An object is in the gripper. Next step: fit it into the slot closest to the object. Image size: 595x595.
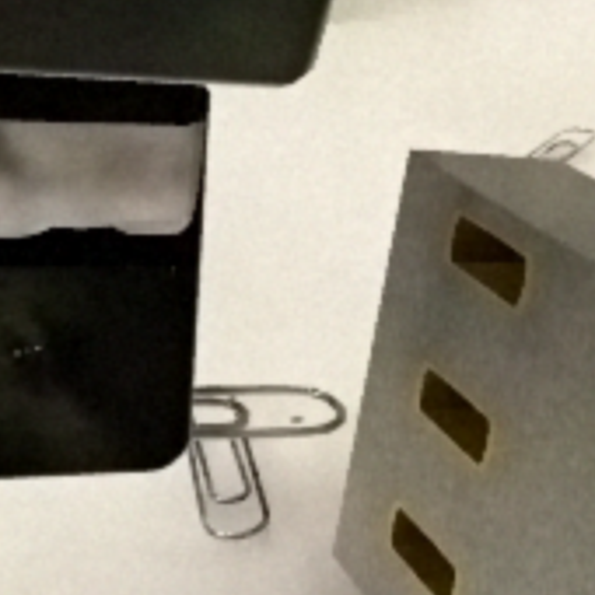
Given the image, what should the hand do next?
Swing the object's back end 12° toward the viewer, pivoting on its leading end. Move the object 4.5 mm away from the viewer. Then guide it straight in.
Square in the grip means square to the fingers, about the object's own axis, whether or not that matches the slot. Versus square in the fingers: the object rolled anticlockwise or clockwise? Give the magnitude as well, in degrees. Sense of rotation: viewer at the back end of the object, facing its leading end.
anticlockwise, 2°
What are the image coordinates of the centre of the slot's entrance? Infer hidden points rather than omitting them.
(453, 414)
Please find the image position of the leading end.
(345, 409)
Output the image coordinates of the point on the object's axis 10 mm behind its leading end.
(251, 411)
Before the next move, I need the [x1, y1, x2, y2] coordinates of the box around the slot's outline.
[417, 364, 492, 468]
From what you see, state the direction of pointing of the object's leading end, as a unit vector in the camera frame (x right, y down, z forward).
[0.94, 0.00, 0.35]
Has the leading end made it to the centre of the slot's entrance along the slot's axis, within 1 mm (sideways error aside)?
no
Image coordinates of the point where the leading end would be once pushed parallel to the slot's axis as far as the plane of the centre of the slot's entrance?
(473, 402)
